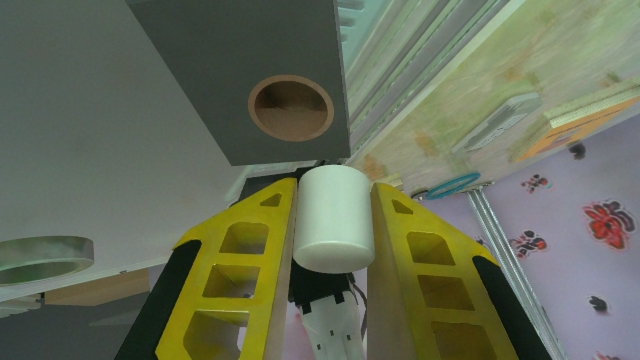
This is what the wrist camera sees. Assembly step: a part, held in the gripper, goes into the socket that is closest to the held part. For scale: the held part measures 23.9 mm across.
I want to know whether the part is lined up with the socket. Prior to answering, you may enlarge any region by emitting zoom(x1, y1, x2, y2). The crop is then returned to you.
zoom(180, 40, 500, 360)
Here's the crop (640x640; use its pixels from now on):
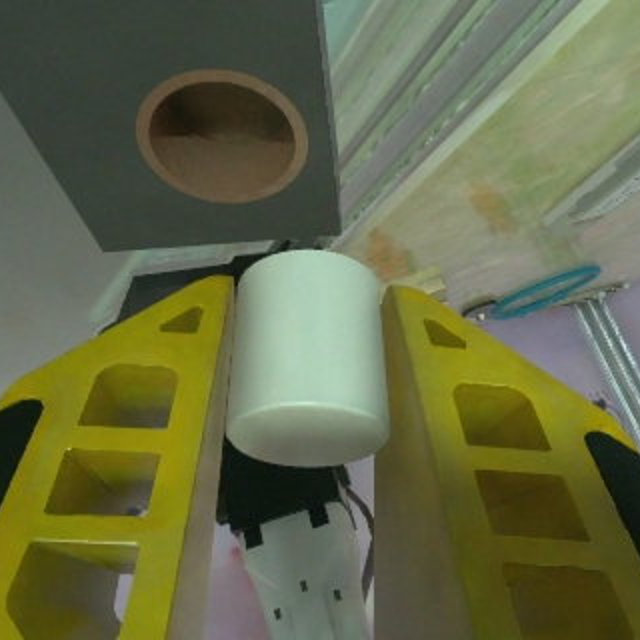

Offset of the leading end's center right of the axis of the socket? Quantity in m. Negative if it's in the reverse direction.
0.0173

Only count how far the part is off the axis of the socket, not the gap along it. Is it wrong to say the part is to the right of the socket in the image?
No

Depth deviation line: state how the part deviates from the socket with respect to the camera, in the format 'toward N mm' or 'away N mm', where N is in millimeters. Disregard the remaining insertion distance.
away 5.8 mm

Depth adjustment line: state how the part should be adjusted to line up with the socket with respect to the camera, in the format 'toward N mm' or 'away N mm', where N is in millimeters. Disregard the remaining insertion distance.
toward 5.8 mm

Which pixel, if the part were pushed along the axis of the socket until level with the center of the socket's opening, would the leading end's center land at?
(309, 173)

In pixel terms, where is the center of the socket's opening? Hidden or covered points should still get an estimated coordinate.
(222, 144)

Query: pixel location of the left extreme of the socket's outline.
(148, 137)

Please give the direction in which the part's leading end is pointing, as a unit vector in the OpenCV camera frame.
[0.03, -0.81, 0.59]

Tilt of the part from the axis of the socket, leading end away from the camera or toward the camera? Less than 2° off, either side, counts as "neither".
neither

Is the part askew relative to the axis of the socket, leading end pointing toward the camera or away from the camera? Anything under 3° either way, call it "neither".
neither

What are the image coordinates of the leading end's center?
(307, 294)

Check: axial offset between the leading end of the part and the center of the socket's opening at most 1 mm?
no

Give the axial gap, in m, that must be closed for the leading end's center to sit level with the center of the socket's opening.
0.0292 m
